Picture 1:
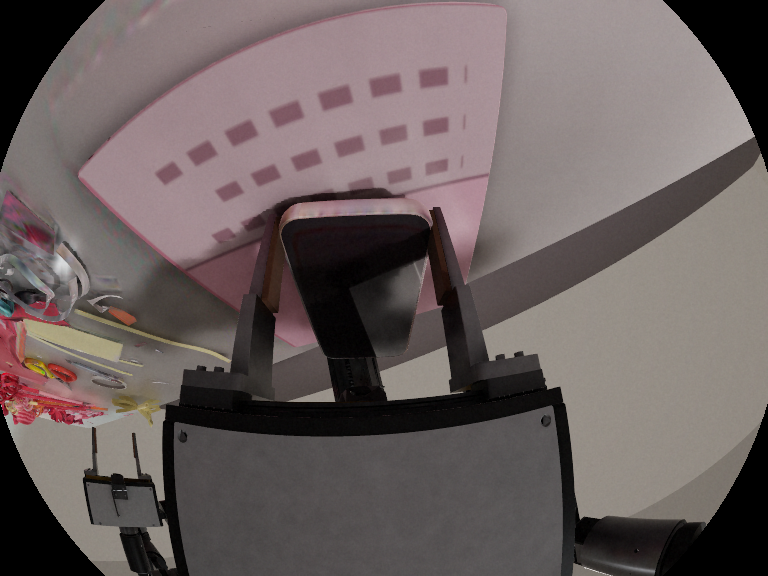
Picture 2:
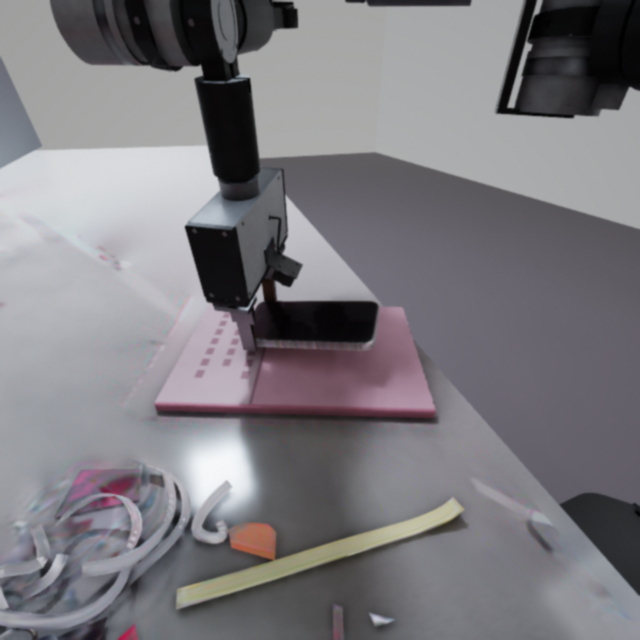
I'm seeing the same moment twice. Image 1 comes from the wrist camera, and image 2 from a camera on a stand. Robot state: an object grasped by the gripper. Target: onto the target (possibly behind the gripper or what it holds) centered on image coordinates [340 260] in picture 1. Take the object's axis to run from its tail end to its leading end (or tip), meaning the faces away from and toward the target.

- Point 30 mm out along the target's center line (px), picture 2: [300, 326]
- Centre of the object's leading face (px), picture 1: [360, 296]
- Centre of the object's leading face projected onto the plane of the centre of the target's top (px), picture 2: [311, 343]
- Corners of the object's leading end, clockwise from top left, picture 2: [261, 307], [380, 308], [374, 351], [241, 346]
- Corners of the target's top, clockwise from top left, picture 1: [74, 176], [509, 6], [461, 301], [293, 348]
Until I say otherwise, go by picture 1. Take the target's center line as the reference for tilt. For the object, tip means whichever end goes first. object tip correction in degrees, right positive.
-10
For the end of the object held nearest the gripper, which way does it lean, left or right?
left
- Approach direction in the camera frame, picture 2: [-0.01, 0.84, 0.54]
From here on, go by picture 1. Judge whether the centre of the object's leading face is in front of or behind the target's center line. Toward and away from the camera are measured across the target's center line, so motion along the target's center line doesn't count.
Behind
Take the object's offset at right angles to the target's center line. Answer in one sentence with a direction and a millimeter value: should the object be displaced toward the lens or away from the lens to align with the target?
It should be displaced 12.1 mm toward the lens.
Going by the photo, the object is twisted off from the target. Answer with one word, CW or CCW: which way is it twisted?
CW
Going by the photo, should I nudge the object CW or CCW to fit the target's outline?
Nudge it 11° CCW.
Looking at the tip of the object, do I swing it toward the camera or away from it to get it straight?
Toward
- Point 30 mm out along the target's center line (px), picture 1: [348, 297]
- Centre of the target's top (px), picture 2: [301, 346]
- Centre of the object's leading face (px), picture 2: [311, 327]
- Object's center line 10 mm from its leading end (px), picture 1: [361, 308]
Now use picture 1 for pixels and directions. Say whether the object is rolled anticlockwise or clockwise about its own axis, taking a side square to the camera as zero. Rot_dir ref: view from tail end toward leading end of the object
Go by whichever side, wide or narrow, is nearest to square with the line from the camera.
Anticlockwise
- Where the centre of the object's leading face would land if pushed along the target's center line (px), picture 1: [354, 267]
